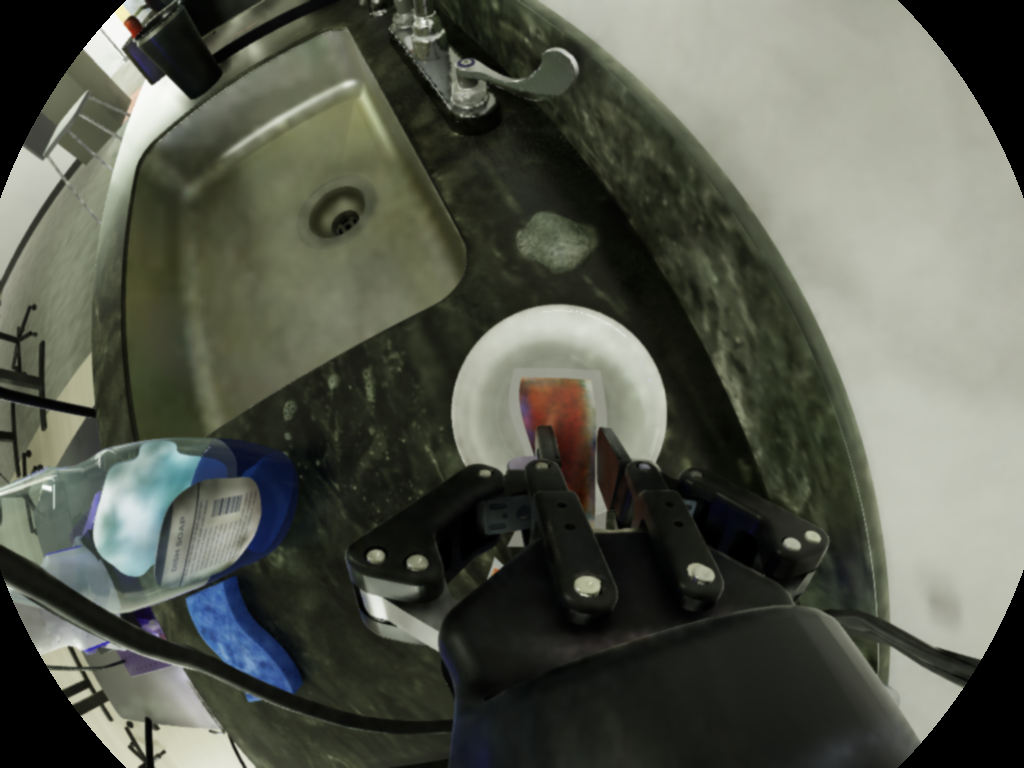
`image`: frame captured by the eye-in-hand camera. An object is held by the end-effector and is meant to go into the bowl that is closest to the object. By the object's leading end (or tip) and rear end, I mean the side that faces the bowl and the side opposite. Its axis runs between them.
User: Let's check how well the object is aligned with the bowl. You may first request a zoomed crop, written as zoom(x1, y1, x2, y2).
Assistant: zoom(370, 200, 810, 640)
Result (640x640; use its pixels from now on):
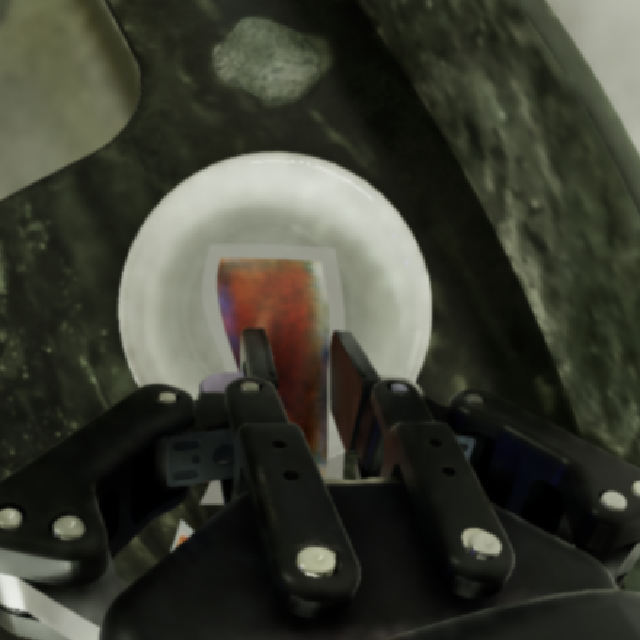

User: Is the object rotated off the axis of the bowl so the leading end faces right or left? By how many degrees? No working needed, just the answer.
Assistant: left, 1°

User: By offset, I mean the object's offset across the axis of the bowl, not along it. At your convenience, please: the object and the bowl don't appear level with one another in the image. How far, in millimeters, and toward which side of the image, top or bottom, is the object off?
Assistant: Toward the bottom, 24.3 mm

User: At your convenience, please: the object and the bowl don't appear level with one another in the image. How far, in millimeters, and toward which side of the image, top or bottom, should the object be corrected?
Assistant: Toward the top, 24.3 mm

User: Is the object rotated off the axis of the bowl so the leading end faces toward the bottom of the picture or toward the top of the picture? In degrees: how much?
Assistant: down, 20°

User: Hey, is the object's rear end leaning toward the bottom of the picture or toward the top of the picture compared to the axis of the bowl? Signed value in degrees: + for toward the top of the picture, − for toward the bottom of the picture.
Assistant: 20

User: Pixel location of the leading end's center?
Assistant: (267, 378)

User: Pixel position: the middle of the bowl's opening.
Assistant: (281, 306)

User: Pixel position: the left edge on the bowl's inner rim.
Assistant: (124, 306)

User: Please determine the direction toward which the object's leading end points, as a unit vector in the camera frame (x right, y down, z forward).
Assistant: [-0.02, 0.47, 0.88]

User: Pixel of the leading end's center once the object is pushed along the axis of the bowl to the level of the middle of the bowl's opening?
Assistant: (258, 374)
